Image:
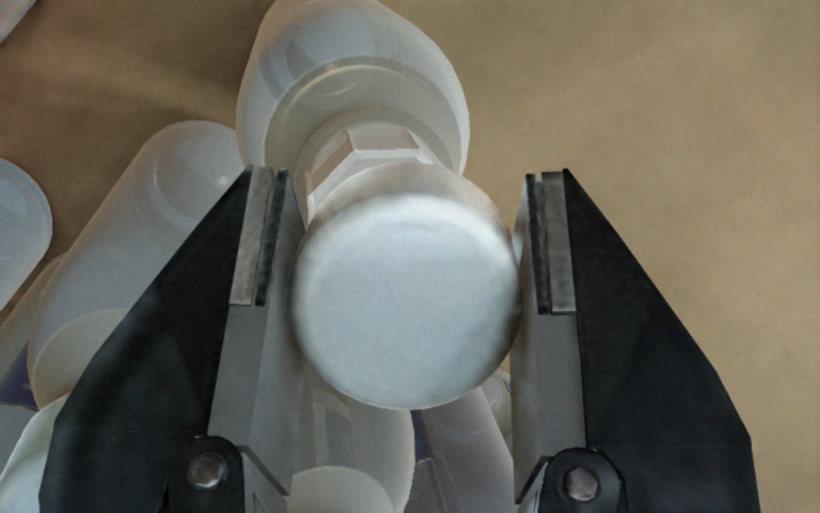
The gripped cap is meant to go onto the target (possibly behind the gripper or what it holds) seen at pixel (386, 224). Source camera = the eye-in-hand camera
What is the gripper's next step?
Tilt the gripped cap's tail end 9.5° right and 6.6° away from the camera, pivoting on its leading end. Shift the gripped cap 1 mm left and 4 mm toward the camera. Then guide it straight on.
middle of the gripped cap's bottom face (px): (408, 263)
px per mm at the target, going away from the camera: 5.7
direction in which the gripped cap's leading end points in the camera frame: [0.03, -0.35, 0.94]
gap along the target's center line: 9 mm
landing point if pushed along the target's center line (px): (400, 241)
